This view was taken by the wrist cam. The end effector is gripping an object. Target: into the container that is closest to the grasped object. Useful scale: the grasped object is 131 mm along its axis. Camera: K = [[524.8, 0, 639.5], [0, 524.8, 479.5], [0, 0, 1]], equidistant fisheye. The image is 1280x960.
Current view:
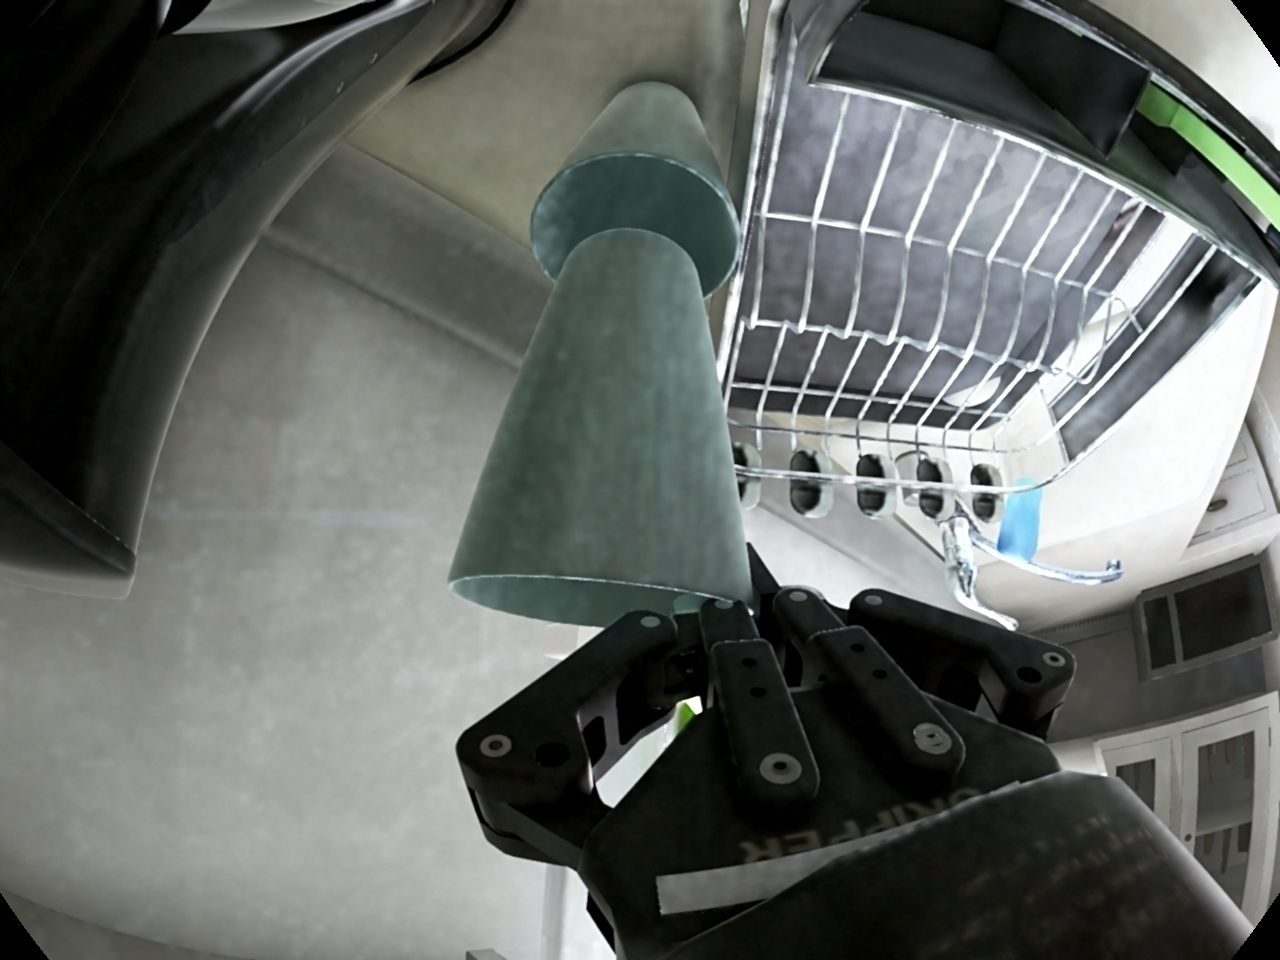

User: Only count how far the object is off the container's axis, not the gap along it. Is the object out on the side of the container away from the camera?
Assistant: Yes
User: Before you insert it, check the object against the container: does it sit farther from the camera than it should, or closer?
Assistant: Farther
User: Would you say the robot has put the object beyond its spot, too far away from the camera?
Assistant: Yes
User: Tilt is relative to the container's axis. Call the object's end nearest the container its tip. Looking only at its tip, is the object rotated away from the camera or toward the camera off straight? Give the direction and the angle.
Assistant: Toward the camera, 4°
